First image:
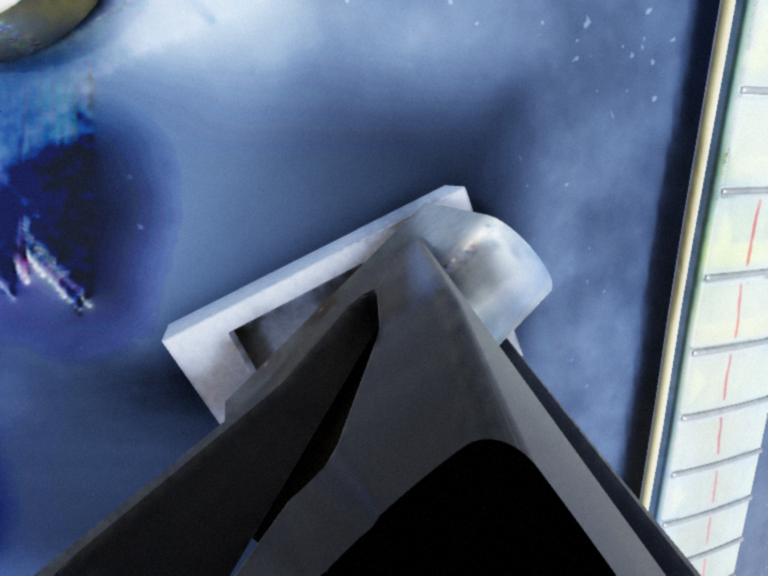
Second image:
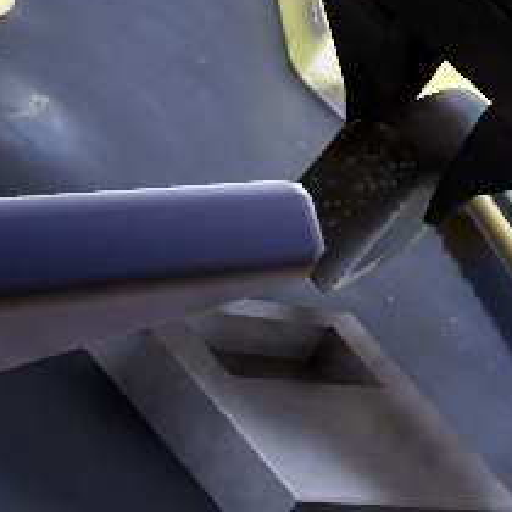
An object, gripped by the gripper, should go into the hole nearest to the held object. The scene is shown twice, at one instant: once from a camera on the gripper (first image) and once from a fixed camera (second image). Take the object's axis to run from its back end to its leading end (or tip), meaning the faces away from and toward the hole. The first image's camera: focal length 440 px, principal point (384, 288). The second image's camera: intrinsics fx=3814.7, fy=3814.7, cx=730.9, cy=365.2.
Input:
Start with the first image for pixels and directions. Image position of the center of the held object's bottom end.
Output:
(354, 328)
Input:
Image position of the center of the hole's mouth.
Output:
(346, 309)
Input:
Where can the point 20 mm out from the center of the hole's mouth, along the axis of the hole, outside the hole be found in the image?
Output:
(365, 332)
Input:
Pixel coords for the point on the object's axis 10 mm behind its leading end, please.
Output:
(365, 344)
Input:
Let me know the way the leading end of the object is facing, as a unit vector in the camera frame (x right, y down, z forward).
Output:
[-0.31, -0.26, 0.92]
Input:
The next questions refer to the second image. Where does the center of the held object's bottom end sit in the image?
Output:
(338, 241)
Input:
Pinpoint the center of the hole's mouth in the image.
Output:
(284, 350)
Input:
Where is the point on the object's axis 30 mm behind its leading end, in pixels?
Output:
(427, 137)
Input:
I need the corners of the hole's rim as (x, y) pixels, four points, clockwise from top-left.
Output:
(169, 305), (333, 326), (391, 392), (230, 375)
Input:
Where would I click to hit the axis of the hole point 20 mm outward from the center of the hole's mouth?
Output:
(341, 281)
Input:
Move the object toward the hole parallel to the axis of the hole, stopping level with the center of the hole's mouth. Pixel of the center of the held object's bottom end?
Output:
(262, 332)
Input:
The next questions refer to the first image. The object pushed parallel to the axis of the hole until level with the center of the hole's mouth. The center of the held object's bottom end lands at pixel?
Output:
(331, 298)
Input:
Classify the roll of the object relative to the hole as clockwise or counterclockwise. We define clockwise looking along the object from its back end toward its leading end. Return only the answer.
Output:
Counterclockwise
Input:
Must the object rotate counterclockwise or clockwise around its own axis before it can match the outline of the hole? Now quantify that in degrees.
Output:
Clockwise, 18°
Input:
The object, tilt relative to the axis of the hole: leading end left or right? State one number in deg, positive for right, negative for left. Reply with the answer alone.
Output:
0
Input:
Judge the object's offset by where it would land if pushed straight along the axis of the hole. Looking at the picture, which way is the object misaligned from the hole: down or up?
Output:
Up
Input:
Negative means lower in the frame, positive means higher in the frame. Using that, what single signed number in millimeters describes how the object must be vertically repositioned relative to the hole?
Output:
-3.9 mm
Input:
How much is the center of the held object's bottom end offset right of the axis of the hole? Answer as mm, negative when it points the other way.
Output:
-4.5
